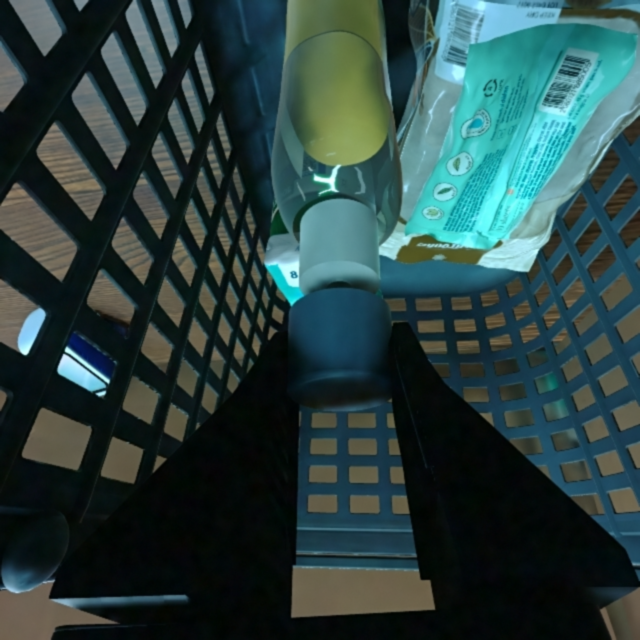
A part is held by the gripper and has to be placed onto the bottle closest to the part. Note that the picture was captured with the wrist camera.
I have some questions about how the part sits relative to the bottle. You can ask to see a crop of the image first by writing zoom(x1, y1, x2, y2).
zoom(230, 240, 440, 450)
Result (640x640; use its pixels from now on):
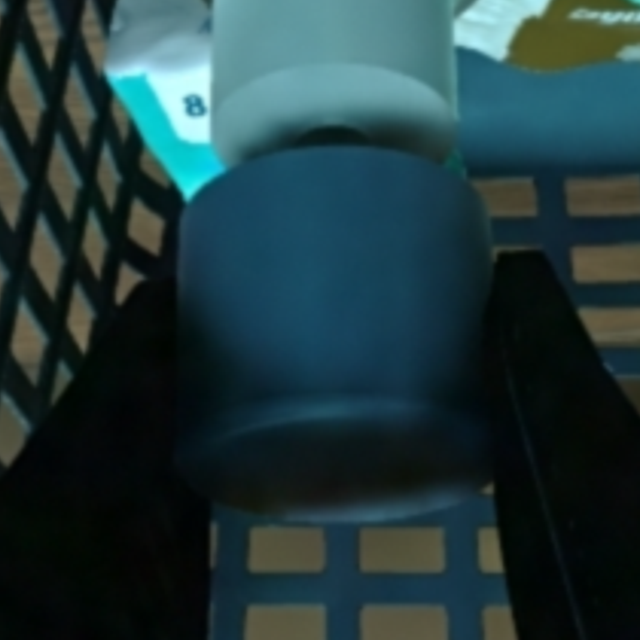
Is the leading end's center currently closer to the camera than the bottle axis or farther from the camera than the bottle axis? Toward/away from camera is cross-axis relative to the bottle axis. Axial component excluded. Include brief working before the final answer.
Leading end at (333, 233), bottle at (333, 146)
Gap along the axis ≈ 8.6 mm
Pushed straight on, it lands at (333, 163)
Its miss has a component of 16.5 px farther from the camera
Scale that way ≈ 5.12 px/mm
Offset = 16.5 / 5.12 = 3.2 mm
Answer: Farther
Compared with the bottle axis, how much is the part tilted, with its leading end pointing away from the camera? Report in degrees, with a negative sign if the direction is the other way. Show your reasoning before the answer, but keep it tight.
If it were straight, the part would be seen about 61° from end-on
It's seen about 60° from end-on
Its back end leans 61 - 60 = 1° closer to the camera, so its leading end points farther from the camera
Answer: +1
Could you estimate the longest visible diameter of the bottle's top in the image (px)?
252 px
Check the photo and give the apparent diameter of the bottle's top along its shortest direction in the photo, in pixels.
138 px
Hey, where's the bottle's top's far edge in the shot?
(333, 210)
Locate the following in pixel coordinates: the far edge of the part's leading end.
(334, 303)
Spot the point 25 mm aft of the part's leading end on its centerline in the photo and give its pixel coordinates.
(339, 463)
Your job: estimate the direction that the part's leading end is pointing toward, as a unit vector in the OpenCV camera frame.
[0.00, -0.87, 0.50]
